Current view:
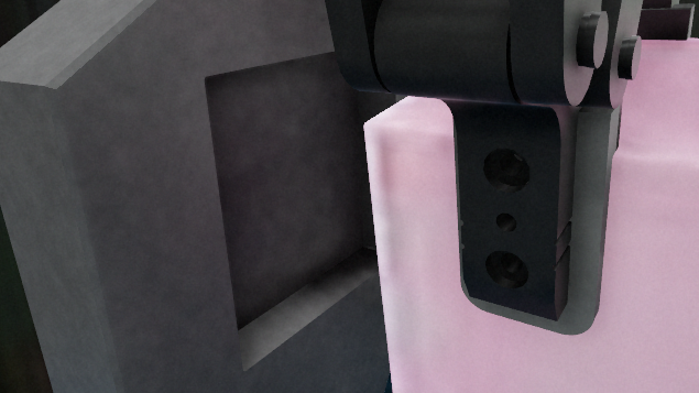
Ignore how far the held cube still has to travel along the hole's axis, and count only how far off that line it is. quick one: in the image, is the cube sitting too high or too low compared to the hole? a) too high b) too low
a
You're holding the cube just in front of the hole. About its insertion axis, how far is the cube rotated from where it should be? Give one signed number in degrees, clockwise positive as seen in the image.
-7°
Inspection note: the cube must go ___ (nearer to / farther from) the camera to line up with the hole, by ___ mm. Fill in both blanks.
Nearer to, 12 mm
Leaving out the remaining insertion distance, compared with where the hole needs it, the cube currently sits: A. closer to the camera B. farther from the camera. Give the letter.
B
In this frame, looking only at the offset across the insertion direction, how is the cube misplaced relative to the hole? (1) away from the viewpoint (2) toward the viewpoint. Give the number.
1
